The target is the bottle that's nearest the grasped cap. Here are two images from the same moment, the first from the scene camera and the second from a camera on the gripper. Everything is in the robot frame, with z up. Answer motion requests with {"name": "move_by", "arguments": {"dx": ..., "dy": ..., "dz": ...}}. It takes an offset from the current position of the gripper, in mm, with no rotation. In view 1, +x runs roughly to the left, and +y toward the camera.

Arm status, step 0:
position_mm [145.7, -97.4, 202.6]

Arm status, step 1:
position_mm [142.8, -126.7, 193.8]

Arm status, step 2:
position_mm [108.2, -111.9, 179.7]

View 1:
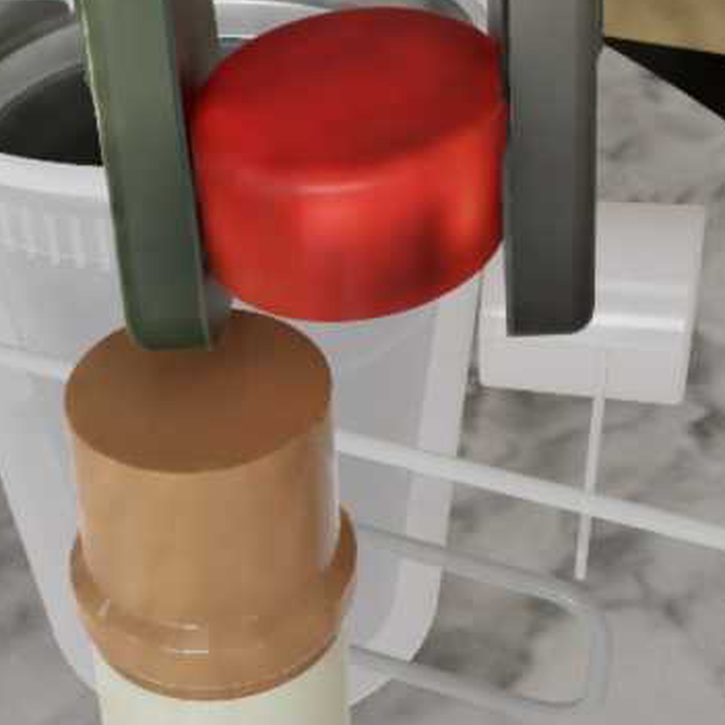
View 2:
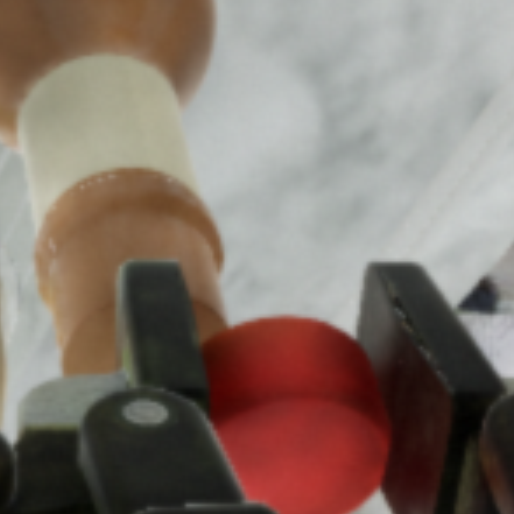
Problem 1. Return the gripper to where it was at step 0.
{"name": "move_by", "arguments": {"dx": 37.5, "dy": 14.5, "dz": 22.9}}
